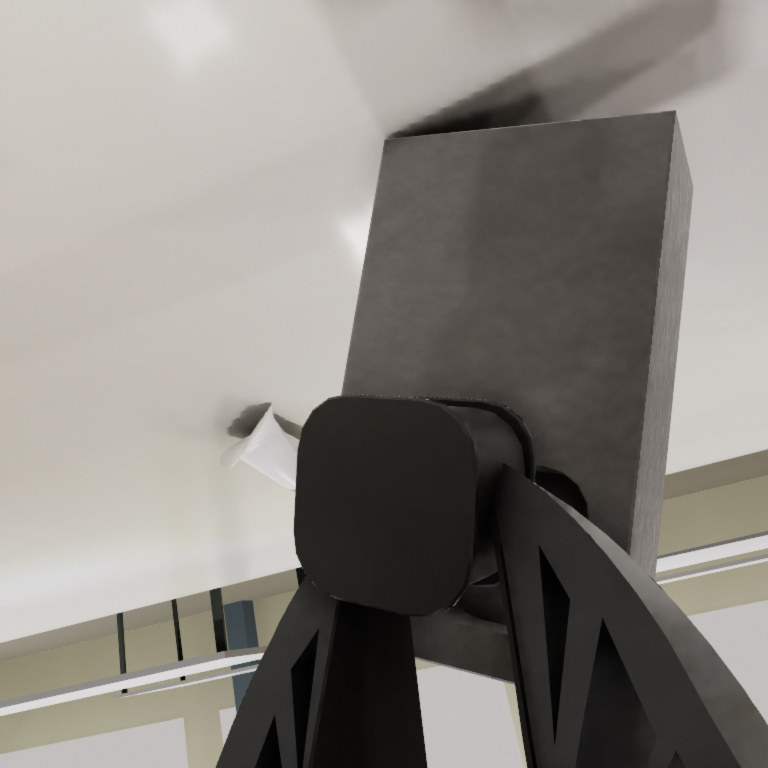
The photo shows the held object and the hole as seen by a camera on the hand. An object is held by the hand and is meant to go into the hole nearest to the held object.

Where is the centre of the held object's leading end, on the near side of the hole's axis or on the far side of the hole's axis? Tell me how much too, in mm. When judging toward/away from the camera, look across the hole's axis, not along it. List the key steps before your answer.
Leading end at (452, 487), hole at (500, 544)
Gap along the axis ≈ 28.4 mm
Pushed straight in, it lands at (510, 503)
Its miss has a component of 2.9 px to the near side
Scale that way ≈ 5.31 px/mm
Offset = 2.9 / 5.31 = 0.5 mm
Final answer: Near side, 0.5 mm
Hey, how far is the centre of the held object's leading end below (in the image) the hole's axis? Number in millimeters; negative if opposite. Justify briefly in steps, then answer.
Leading end at (452, 487), hole at (500, 544)
Gap along the axis ≈ 28.4 mm
Pushed straight in, it lands at (510, 503)
Its miss has a component of 42.7 px toward the top of the picture
Scale that way ≈ 5.56 px/mm
Offset = 42.7 / 5.56 = 7.7 mm
Final answer: -7.7
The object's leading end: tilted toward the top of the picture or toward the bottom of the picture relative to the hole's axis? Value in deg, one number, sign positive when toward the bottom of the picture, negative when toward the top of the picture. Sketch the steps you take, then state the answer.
Leading end at (452, 487)
20 mm back along its center line: (381, 501)
If it were straight, that would be at (393, 472)
The difference has a component of 30.6 px toward the bottom of the picture
At about 7.88 px/mm, that's 30.6 / 7.88 = 3.9 mm
Its tail end leans asin(3.9 / 20) = 11° that way, so its leading end points toward the top of the picture
Final answer: -11
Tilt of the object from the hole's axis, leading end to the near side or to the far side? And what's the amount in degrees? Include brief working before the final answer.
Leading end at (452, 487)
20 mm back along its center line: (381, 501)
If it were straight, that would be at (393, 472)
The difference has a component of 8.7 px to the far side
At about 6.96 px/mm, that's 8.7 / 6.96 = 1.2 mm
Its tail end leans asin(1.2 / 20) = 3° that way, so its leading end points to the near side
Final answer: Near side, 3 degrees
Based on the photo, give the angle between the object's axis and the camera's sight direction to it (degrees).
28 degrees
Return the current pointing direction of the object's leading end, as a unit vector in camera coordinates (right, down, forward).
[0.53, 0.03, 0.85]
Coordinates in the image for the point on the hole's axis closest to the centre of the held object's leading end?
(440, 538)
